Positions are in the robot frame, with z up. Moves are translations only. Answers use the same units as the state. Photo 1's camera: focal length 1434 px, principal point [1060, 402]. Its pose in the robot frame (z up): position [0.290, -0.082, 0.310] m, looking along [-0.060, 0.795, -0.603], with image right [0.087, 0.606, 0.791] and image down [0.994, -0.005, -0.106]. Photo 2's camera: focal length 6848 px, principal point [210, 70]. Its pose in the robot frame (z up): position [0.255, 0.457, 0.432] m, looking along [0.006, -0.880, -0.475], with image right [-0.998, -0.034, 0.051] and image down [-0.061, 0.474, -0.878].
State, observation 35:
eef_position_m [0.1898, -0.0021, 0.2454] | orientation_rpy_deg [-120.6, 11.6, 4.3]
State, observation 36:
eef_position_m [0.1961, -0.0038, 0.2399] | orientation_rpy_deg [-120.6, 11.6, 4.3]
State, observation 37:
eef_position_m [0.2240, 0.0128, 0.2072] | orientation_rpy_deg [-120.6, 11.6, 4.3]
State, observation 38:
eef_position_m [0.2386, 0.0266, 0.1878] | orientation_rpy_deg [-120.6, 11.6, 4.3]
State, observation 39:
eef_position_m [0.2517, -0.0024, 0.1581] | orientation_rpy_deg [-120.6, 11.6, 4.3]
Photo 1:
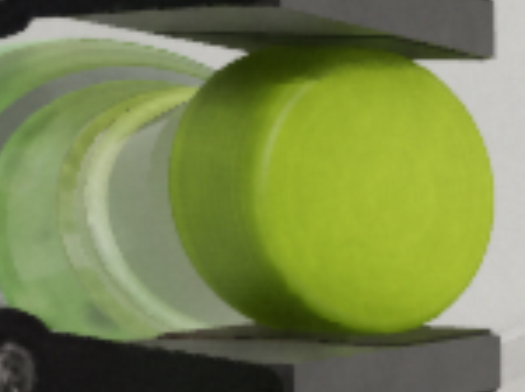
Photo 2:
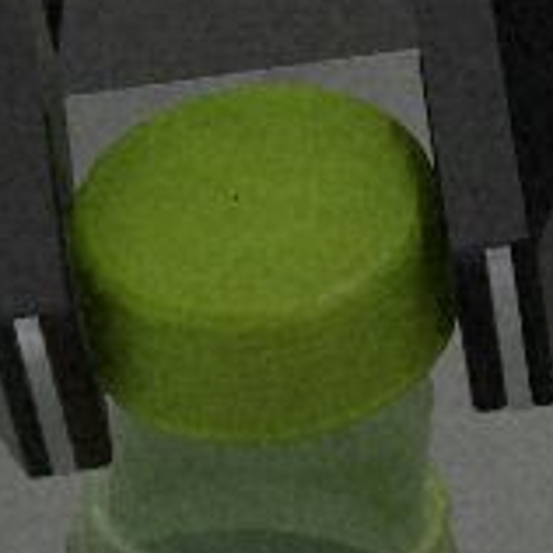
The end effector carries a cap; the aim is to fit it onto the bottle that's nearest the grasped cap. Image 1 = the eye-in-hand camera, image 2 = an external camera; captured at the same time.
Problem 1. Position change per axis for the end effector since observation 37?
[0.0277, -0.0152, -0.0491]
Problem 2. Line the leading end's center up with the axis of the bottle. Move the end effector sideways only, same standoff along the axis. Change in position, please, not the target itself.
[-0.0005, 0.0000, 0.0000]
